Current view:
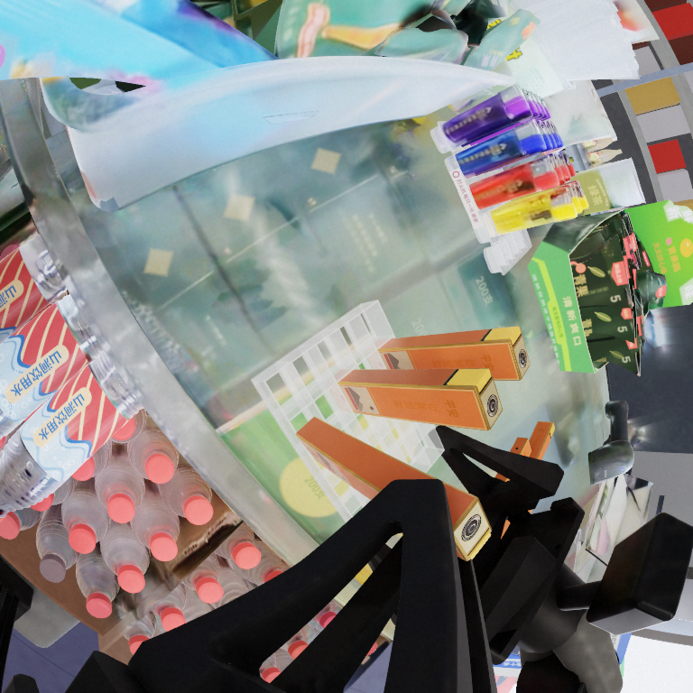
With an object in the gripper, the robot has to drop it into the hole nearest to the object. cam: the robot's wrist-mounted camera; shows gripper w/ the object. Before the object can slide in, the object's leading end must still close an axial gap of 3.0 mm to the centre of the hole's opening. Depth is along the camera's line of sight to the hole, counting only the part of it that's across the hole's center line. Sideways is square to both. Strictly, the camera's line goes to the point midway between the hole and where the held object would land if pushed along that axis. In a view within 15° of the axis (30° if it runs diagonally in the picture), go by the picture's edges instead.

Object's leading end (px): [315, 438]
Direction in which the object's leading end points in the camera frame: [-0.53, -0.08, 0.84]
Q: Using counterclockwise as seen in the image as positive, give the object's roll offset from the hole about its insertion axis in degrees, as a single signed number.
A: 7
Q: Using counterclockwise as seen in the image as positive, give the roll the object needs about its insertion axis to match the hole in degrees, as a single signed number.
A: -7
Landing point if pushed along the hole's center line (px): [311, 437]
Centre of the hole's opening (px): [312, 429]
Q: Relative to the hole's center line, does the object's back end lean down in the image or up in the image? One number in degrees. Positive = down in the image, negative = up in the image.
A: +8
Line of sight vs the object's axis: 34°
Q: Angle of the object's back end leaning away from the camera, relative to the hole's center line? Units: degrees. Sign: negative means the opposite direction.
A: -1
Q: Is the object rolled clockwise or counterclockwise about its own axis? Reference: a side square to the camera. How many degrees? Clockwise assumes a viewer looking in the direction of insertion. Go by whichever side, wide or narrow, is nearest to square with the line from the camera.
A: Clockwise, 16°
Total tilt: 8°
